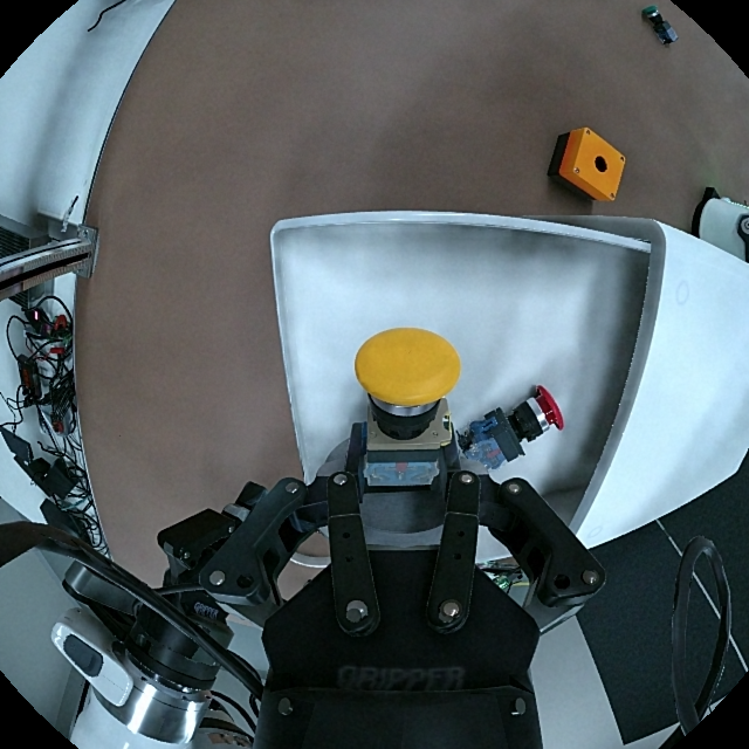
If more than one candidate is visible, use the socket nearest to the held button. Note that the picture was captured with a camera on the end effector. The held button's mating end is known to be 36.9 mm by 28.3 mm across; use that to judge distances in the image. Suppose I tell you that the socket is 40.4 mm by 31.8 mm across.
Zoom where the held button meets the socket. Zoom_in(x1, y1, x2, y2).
zoom_in(240, 250, 550, 560)
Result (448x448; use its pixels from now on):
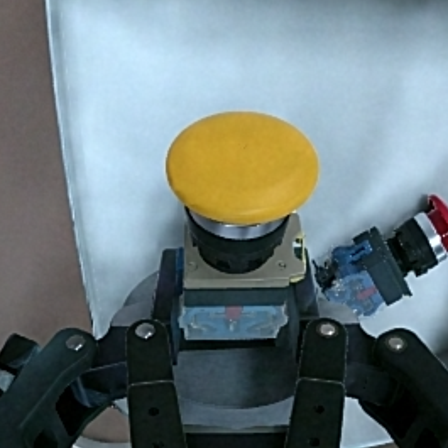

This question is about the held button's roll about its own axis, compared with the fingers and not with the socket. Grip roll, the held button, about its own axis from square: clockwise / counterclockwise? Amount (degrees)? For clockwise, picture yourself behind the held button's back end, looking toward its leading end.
2.2 degrees counterclockwise

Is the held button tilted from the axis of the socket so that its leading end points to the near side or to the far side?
Far side

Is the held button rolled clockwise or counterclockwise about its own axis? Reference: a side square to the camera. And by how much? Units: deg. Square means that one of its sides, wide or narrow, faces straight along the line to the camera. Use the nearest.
6.4 degrees counterclockwise

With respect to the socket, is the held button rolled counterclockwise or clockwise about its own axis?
Clockwise

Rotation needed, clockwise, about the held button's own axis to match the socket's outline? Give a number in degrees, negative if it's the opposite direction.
-3.7

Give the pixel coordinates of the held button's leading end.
x=229, y=308

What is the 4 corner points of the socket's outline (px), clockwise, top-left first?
x=175, y=293, x=273, y=289, x=290, y=345, x=177, y=351

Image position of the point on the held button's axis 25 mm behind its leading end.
x=232, y=272

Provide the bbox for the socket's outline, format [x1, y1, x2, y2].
[175, 289, 290, 351]

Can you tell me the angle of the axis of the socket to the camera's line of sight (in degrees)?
46.4

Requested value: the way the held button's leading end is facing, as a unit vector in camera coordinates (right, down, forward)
[0.02, 0.71, 0.71]

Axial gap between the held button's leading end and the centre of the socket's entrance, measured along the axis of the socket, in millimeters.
4.6 mm

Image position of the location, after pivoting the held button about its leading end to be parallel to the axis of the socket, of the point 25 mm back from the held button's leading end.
x=233, y=255

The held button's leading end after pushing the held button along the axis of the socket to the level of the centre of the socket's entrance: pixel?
x=228, y=317
